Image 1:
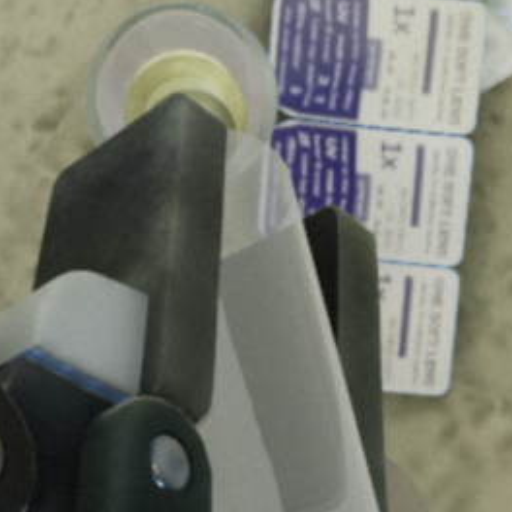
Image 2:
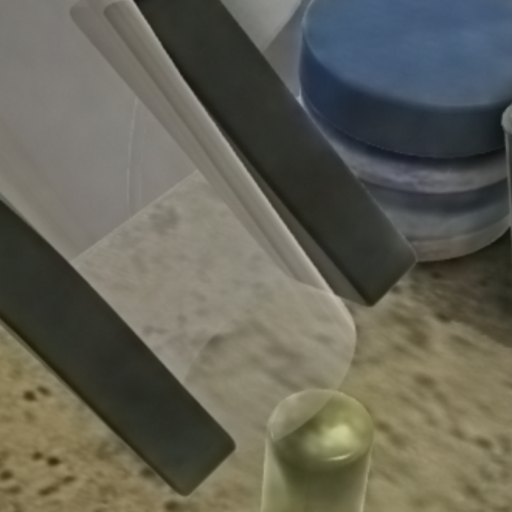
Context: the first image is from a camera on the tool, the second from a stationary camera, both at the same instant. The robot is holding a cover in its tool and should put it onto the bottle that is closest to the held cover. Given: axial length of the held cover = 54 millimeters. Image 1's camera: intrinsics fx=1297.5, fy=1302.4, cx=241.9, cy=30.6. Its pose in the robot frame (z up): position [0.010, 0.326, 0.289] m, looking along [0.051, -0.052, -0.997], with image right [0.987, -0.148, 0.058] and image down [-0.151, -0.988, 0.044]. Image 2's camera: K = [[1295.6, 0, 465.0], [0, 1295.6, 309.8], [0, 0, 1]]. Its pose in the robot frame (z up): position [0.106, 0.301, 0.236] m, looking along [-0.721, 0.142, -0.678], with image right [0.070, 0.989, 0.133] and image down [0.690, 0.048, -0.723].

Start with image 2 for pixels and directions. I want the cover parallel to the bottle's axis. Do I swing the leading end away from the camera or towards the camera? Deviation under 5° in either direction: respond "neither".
neither
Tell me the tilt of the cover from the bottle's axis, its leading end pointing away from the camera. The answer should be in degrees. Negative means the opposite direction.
1
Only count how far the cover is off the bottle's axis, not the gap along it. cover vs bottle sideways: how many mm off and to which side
6.3 mm, left
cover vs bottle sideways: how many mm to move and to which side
6.3 mm, right
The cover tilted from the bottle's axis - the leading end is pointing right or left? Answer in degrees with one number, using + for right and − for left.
30
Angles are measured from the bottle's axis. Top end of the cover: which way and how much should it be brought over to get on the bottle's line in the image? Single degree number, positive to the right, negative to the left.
30°
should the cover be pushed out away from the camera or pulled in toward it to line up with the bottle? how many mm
pushed out away from the camera, 0.8 mm
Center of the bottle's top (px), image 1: (189, 137)
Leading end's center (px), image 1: (204, 198)
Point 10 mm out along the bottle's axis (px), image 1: (191, 147)
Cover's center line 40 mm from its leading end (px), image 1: (251, 474)
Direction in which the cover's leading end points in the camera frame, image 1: [-0.13, -0.53, 0.84]
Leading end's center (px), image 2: (266, 368)
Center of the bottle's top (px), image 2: (321, 424)
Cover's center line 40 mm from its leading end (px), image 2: (38, 80)
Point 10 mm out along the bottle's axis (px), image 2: (327, 361)
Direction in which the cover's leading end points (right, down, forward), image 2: [0.38, 0.64, 0.67]
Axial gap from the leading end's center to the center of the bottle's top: 9.2 mm
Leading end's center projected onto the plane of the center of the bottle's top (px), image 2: (263, 426)
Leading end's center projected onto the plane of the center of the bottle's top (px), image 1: (202, 185)
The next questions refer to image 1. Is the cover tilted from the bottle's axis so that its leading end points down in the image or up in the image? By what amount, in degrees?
Up, 30°
